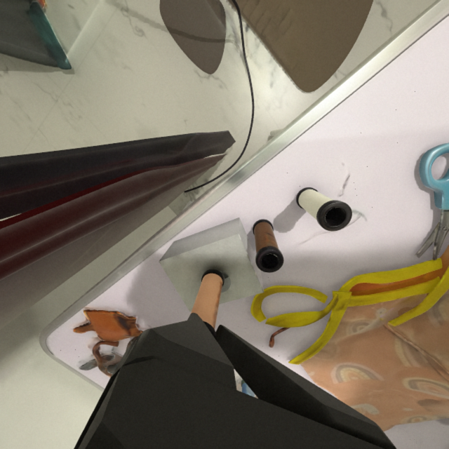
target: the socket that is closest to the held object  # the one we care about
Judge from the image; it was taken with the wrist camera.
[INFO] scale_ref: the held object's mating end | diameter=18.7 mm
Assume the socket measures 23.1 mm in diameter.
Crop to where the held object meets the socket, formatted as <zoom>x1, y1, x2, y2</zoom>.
<zoom>150, 230, 260, 340</zoom>
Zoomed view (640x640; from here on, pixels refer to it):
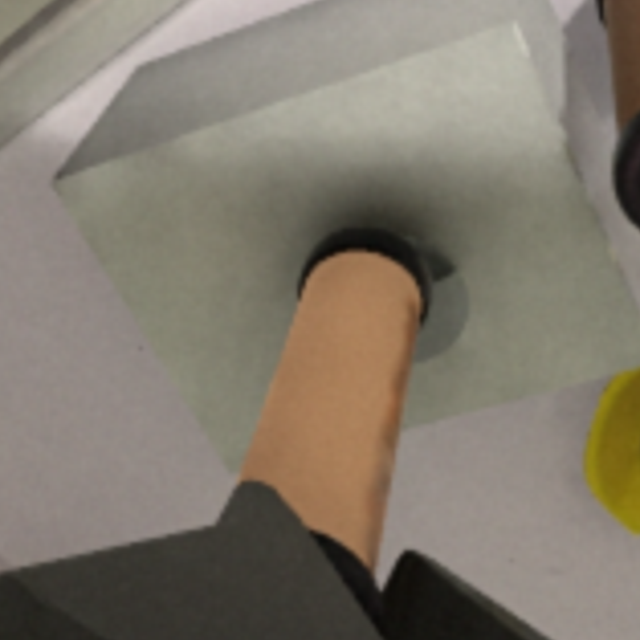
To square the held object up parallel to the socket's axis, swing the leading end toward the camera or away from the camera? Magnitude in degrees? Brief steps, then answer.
If it were straight, the held object would be seen about 39° from end-on
It's seen about 38° from end-on
Its back end leans 39 - 38 = 1° toward the camera, so its leading end points away from the camera
=> toward, 1°
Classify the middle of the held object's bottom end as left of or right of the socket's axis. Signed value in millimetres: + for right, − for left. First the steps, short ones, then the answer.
Leading end at x=367, y=279, socket at x=389, y=301
Gap along the axis ≈ 0.4 mm
Pushed straight in, it lands at x=367, y=277
Its miss has a component of 25.9 px left
Scale that way ≈ 7.0 px/mm
Offset = 25.9 / 7.0 = 3.7 mm
=> -3.7
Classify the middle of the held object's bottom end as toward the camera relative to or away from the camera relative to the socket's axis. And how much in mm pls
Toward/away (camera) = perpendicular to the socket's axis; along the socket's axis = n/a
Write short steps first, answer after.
Leading end at x=367, y=279, socket at x=389, y=301
Gap along the axis ≈ 0.4 mm
Pushed straight in, it lands at x=367, y=277
Its miss has a component of 18.6 px toward the camera
Scale that way ≈ 5.69 px/mm
Offset = 18.6 / 5.69 = 3.3 mm
=> toward, 3.3 mm
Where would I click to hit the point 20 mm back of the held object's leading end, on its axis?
x=345, y=380
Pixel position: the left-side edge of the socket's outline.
x=310, y=284
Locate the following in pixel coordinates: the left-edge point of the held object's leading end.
x=303, y=266
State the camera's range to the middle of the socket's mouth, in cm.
16.2 cm
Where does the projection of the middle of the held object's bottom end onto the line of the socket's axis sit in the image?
x=389, y=303
